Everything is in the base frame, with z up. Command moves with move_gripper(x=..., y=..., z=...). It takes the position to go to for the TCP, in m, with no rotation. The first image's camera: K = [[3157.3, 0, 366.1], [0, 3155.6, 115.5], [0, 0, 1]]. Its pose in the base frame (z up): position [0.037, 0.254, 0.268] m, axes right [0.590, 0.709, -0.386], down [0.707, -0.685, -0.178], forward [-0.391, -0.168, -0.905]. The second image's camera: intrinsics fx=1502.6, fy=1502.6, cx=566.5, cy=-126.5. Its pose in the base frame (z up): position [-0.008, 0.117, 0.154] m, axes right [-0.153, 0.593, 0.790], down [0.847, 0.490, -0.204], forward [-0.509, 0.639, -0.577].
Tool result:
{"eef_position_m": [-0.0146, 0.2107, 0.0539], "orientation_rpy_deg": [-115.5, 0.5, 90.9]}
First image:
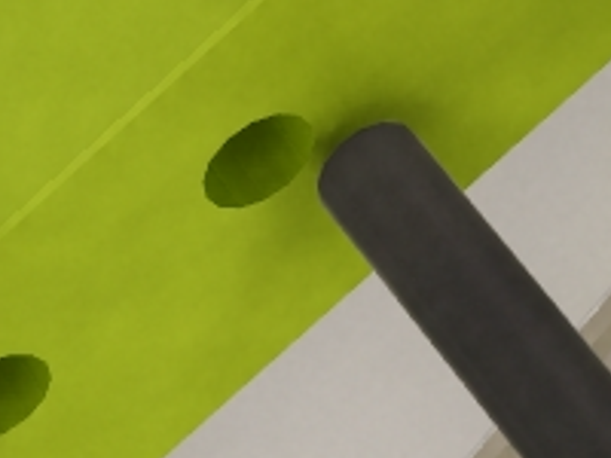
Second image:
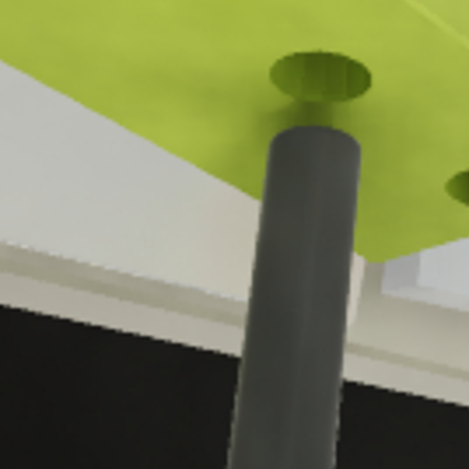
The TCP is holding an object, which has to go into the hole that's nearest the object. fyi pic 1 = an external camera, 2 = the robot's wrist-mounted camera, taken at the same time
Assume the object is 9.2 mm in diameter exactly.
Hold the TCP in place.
move_gripper(x=-0.0146, y=0.2107, z=0.0539)

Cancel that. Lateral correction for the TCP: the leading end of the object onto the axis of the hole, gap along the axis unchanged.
move_gripper(x=-0.0157, y=0.2053, z=0.0592)
